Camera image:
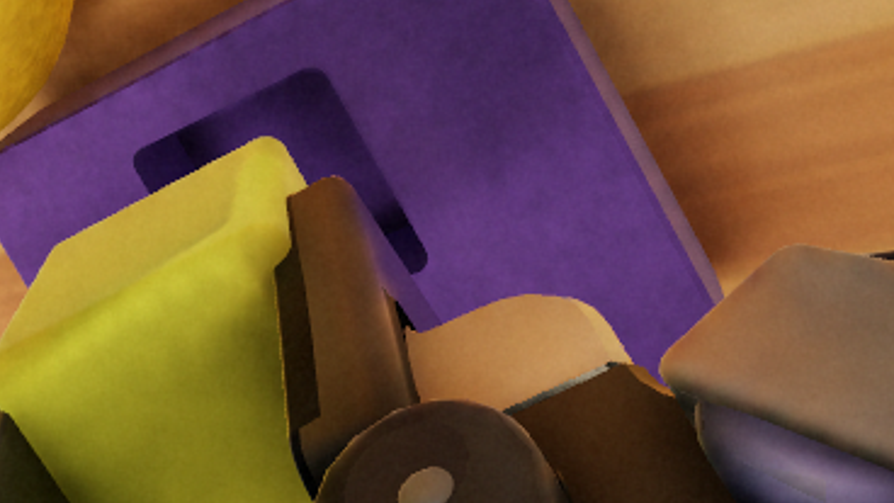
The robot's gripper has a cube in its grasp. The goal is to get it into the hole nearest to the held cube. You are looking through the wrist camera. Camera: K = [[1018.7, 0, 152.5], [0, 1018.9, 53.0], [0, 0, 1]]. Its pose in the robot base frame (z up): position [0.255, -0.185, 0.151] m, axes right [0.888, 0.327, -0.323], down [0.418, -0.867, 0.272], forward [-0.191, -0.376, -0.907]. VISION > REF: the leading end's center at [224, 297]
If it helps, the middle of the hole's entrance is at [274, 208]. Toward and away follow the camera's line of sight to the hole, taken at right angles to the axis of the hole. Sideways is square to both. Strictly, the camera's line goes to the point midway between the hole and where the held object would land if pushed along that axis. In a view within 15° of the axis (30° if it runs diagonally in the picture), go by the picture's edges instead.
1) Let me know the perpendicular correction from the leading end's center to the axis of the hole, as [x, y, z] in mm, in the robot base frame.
[0.4, -0.3, 0.0]
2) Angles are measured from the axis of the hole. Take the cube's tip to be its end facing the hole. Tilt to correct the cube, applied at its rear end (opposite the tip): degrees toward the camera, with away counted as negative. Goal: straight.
-10°
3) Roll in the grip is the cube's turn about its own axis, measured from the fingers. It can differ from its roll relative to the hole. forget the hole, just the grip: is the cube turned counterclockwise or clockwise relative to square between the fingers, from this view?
clockwise
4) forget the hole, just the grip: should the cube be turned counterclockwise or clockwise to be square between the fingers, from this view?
counterclockwise
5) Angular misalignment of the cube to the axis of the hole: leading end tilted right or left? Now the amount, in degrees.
9 degrees left
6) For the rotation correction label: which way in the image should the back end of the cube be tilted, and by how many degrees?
Left, 9°
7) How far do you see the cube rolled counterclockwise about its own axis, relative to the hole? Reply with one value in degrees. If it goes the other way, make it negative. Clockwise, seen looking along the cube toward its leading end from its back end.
0
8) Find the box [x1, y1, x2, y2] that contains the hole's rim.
[126, 61, 434, 340]
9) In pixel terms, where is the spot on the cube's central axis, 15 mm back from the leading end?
[215, 364]
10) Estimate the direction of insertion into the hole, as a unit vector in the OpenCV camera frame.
[0.32, -0.27, 0.91]
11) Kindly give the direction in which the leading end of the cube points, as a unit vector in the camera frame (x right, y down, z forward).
[0.12, -0.19, 0.97]
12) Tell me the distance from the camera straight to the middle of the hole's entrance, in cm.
13.8 cm
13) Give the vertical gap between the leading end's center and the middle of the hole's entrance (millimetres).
25
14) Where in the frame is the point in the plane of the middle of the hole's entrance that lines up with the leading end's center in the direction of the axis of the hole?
[273, 205]
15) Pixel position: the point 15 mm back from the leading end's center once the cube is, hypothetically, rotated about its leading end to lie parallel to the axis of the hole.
[184, 373]
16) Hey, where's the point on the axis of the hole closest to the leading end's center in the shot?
[226, 301]
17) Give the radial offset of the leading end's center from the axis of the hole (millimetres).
0
